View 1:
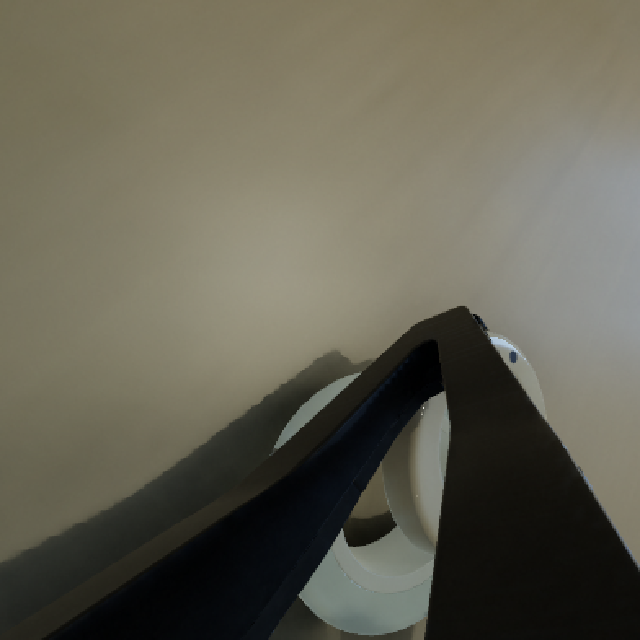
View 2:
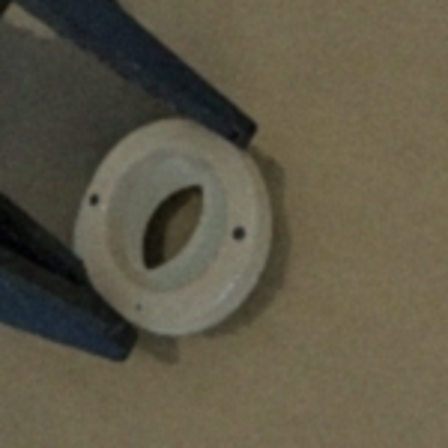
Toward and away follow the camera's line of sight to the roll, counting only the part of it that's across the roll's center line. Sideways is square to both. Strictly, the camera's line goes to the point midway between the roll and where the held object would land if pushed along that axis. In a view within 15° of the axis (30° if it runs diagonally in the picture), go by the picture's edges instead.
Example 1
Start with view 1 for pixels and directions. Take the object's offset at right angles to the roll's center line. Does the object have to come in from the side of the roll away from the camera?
Yes
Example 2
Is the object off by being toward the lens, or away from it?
Away from the lens, 3.8 mm.
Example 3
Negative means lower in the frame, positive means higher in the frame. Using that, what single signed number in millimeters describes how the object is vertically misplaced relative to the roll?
+11.9 mm
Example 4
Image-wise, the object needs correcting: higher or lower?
Lower
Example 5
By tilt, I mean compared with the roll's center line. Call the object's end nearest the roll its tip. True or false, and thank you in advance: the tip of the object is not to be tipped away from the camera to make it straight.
False
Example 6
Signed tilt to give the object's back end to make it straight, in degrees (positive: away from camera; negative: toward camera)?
-11°
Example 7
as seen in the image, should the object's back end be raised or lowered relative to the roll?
it should be lowered.
